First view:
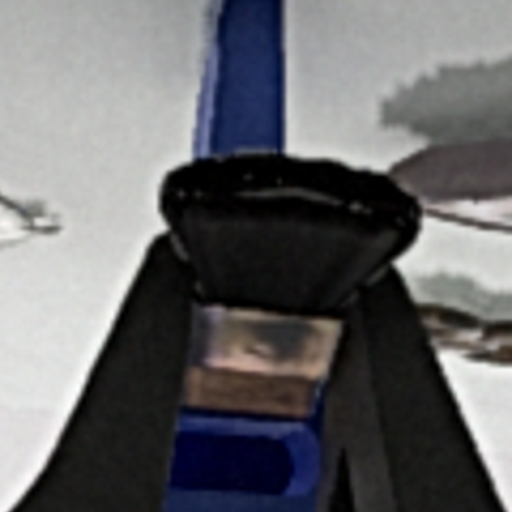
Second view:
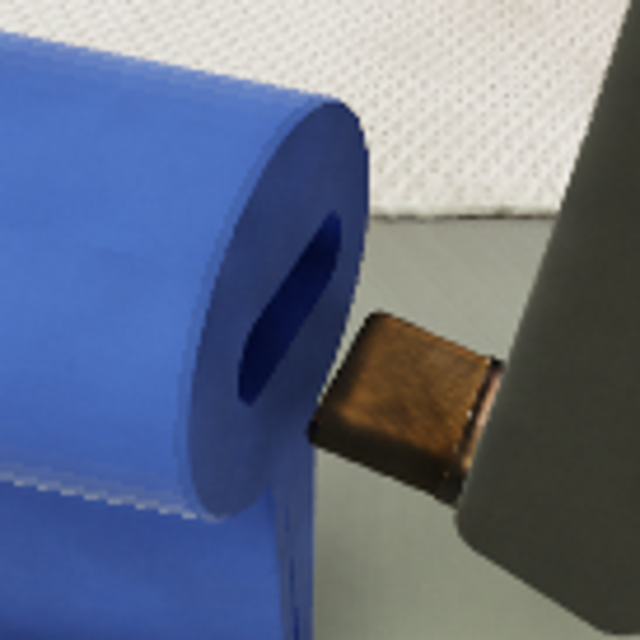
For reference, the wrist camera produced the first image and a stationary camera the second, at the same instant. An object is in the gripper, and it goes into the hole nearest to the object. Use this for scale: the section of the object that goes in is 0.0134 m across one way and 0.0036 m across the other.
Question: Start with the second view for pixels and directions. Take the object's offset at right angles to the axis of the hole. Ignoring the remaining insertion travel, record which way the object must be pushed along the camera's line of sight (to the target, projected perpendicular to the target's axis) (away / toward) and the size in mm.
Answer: Toward, 3.0 mm
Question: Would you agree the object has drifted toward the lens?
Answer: No
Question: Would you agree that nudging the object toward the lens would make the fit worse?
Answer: No
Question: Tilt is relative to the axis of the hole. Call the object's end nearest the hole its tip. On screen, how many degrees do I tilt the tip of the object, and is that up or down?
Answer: 12°, down
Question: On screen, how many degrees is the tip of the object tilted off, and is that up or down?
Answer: 12°, up
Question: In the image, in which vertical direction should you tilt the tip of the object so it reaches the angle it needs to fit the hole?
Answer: Down
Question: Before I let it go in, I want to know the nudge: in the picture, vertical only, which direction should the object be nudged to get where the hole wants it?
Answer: Up
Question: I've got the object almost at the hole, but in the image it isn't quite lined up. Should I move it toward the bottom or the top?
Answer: top
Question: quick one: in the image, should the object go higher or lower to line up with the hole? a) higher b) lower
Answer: a
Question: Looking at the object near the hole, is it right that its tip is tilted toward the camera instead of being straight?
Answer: Yes
